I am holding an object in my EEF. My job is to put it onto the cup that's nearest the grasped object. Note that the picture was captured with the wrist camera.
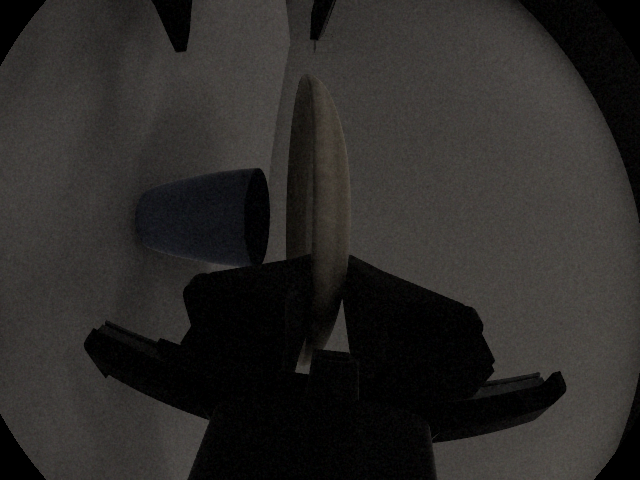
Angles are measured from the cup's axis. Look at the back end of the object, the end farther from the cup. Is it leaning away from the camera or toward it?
Away
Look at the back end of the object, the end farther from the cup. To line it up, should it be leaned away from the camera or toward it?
Toward it
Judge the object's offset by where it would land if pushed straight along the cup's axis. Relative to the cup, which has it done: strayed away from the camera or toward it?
toward
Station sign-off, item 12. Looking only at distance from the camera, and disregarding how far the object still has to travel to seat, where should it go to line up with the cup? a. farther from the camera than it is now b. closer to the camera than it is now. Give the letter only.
a
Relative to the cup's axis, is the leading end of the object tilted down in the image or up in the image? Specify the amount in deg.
0°
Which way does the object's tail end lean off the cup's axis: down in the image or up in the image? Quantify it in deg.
0°
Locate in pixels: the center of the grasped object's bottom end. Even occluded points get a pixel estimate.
(292, 218)
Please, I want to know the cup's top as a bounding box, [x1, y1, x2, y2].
[243, 168, 269, 268]
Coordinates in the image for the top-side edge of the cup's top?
(260, 168)
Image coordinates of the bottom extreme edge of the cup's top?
(259, 268)
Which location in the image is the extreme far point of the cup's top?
(269, 218)
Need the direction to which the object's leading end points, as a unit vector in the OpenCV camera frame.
[-0.98, 0.00, -0.18]
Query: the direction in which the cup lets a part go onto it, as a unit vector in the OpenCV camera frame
[-1.00, -0.03, 0.01]
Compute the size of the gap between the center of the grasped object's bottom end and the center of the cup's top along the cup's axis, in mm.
27.6 mm
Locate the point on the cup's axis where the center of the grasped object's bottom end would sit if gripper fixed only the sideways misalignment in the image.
(294, 218)
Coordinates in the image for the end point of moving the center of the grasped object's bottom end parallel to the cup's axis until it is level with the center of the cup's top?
(254, 217)
